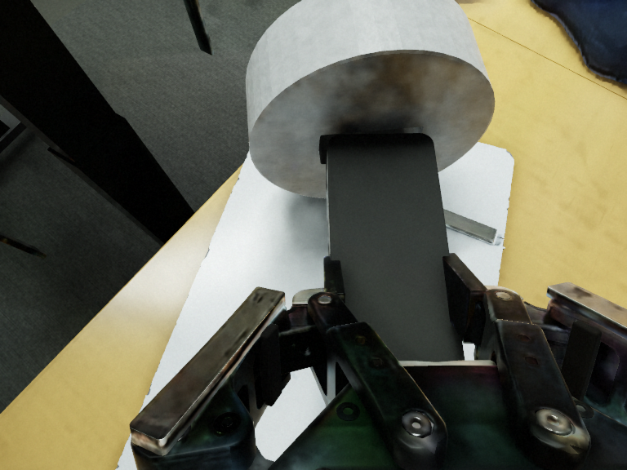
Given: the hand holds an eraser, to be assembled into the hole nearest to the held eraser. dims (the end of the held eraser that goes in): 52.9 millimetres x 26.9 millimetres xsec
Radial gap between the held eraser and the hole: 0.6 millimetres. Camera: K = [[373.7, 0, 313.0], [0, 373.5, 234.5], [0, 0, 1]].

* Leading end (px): x=375, y=147
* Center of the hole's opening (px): x=368, y=146
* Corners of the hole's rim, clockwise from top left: x=319, y=135, x=425, y=126, x=411, y=156, x=318, y=164
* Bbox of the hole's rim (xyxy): [318, 126, 425, 164]
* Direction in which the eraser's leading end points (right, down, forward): [-0.01, -0.94, 0.33]
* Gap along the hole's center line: 4.7 mm
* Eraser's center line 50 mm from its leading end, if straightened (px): x=393, y=236
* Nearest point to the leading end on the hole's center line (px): x=369, y=154

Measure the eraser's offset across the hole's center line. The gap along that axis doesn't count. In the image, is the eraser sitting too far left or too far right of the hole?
Right

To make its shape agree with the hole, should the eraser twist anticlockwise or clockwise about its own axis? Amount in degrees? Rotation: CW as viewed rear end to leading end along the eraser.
Clockwise, 1 degree

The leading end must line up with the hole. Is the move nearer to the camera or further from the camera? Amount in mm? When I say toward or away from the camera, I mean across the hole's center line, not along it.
Further, 5.5 mm

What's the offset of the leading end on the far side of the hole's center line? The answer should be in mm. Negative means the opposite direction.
-5.5

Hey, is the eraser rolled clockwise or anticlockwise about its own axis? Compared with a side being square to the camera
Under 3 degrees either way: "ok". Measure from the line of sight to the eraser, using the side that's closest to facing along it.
Clockwise

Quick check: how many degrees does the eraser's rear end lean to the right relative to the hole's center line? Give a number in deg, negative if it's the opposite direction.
-5

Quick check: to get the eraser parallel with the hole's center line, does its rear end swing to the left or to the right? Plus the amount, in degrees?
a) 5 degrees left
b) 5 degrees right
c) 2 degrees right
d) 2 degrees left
b
